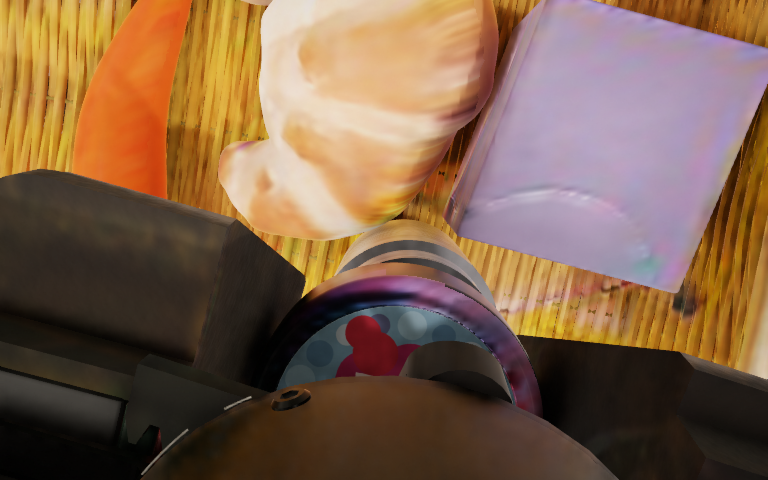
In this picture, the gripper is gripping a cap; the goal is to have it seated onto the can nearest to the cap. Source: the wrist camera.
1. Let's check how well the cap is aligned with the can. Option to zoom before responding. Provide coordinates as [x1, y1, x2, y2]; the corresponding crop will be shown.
[170, 20, 630, 480]
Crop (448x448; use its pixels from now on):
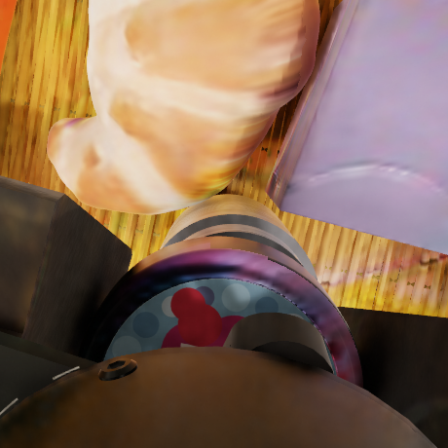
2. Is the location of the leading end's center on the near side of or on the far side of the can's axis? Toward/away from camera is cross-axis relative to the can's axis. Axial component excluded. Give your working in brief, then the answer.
Leading end at [217, 364], can at [233, 316]
Gap along the axis ≈ 31.1 mm
Pushed straight on, it lands at [217, 321]
Its miss has a component of 4.0 px to the far side
Scale that way ≈ 4.19 px/mm
Offset = 4.0 / 4.19 = 1.0 mm
=> Far side
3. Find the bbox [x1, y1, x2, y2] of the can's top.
[148, 231, 318, 398]
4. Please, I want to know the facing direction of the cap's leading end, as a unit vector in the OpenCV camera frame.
[0.01, -0.10, 0.99]
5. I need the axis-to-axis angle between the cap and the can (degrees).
1°
